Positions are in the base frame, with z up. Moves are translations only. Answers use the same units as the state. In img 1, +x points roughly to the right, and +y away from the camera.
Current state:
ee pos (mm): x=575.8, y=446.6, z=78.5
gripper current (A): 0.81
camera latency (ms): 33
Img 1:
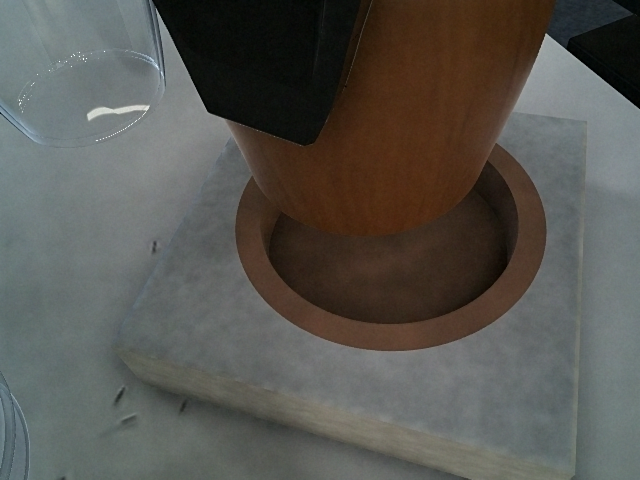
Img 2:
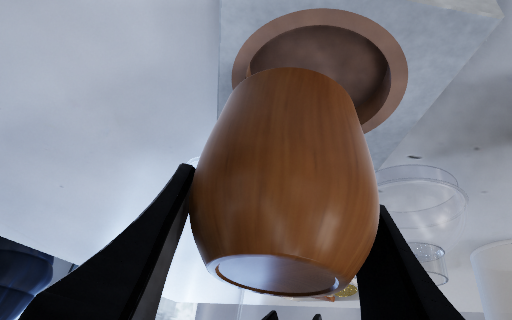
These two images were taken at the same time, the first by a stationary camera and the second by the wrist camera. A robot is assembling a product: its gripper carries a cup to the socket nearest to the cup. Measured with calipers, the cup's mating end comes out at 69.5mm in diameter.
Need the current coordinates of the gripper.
x=575.8, y=446.6, z=78.5
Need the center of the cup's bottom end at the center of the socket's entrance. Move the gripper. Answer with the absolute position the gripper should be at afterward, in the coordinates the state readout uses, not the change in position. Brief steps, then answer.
Now at x=575.8, y=446.6, z=78.5
Move by x=7.1, y=-11.7, z=-14.5
x: 575.8 + 7.1 = 582.9
y: 446.6 - 11.7 = 434.9
z: 78.5 - 14.5 = 64.0
Final answer: x=582.9, y=434.9, z=64.0
